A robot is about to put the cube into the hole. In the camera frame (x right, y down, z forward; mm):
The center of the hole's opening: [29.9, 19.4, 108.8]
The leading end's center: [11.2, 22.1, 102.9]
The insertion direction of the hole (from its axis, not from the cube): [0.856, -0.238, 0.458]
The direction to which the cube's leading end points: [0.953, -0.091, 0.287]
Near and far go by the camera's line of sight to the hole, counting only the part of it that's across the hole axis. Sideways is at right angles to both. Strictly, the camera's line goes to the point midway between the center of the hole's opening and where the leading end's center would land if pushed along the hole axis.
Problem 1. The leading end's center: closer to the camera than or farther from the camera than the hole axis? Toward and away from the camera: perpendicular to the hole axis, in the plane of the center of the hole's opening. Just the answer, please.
Farther

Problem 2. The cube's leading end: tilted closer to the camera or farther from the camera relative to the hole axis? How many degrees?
7.2 degrees closer

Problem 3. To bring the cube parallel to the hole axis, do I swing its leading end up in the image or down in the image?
Up

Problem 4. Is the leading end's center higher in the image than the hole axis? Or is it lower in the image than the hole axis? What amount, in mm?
3 mm higher
